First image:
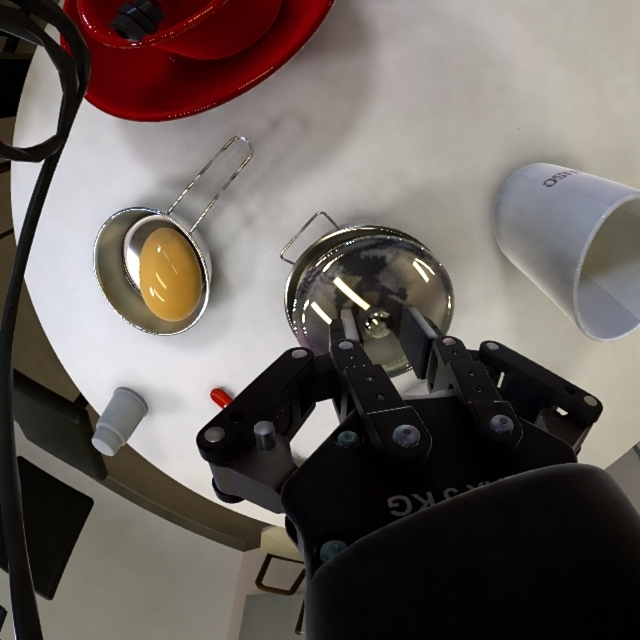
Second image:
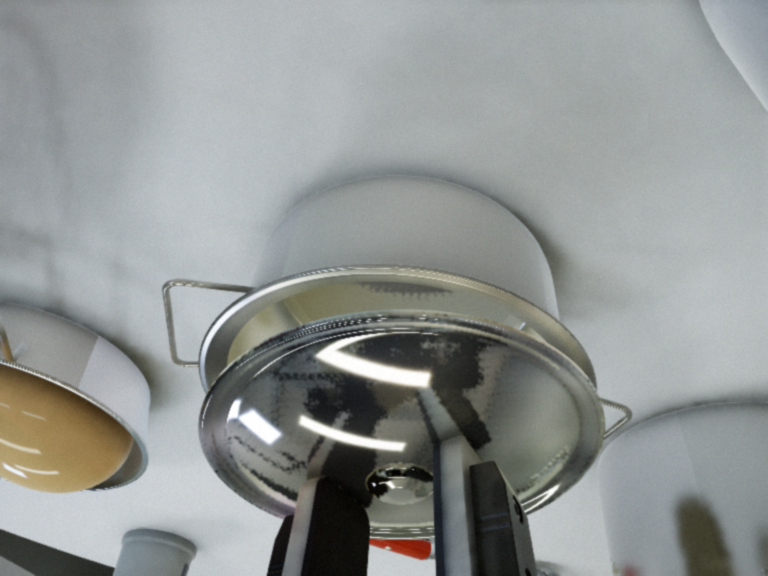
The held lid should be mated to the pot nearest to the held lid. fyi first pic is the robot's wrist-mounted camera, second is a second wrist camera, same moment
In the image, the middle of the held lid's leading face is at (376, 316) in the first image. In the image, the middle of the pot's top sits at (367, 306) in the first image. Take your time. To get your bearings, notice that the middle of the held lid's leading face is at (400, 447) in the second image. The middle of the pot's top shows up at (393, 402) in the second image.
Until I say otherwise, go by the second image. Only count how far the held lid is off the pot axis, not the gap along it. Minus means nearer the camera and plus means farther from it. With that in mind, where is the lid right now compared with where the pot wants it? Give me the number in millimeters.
-4 mm

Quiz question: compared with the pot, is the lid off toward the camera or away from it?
Toward it

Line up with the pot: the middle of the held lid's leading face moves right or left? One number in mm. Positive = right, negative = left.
-3

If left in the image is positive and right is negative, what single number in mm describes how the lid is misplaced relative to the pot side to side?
-3 mm

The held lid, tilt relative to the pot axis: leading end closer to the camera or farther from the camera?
Farther

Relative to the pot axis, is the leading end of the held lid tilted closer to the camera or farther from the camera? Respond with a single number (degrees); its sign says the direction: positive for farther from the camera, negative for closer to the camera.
+4

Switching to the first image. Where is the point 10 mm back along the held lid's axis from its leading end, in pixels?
(379, 325)

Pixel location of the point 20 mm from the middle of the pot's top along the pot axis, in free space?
(369, 324)

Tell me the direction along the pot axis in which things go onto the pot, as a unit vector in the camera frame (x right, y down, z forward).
[0.07, -0.52, 0.85]

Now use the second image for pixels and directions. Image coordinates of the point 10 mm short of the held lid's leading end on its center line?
(401, 487)

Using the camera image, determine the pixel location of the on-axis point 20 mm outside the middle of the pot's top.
(386, 476)

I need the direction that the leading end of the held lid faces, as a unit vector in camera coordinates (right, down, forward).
[0.00, -0.68, 0.74]

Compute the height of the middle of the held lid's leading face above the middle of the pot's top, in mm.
14 mm

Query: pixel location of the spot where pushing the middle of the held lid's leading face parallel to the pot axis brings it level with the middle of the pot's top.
(404, 395)

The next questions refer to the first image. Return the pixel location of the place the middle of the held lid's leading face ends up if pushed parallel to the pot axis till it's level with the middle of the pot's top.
(374, 303)

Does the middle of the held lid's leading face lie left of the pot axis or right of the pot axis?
Right

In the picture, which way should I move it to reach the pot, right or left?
left
